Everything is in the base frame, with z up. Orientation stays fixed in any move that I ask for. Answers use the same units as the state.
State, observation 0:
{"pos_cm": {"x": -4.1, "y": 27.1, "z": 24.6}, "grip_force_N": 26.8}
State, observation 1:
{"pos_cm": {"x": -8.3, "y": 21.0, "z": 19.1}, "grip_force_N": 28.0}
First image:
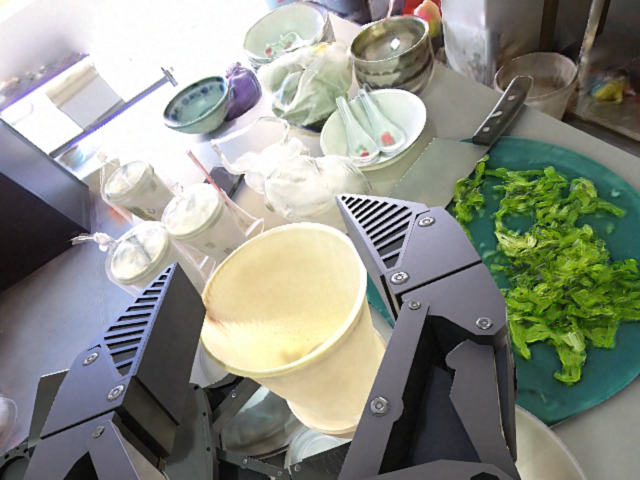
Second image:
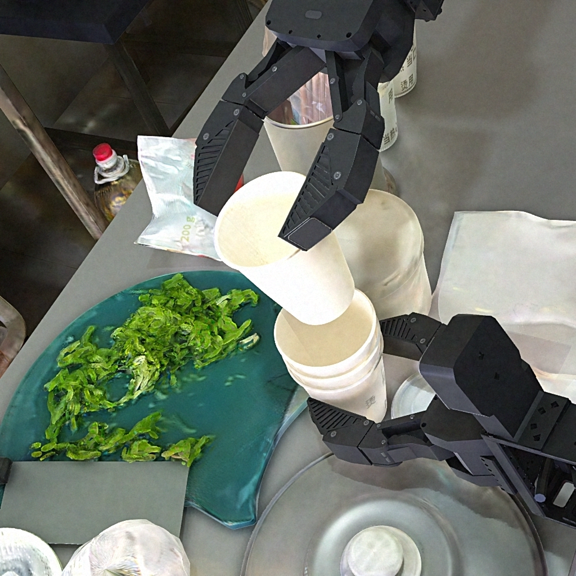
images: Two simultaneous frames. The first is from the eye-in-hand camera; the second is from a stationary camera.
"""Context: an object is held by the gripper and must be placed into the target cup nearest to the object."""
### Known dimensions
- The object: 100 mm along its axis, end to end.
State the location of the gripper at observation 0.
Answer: {"x": -4.1, "y": 27.1, "z": 24.6}

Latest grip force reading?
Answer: 28.0 N

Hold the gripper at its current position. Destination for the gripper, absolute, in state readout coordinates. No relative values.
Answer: {"x": -8.3, "y": 21.0, "z": 19.1}
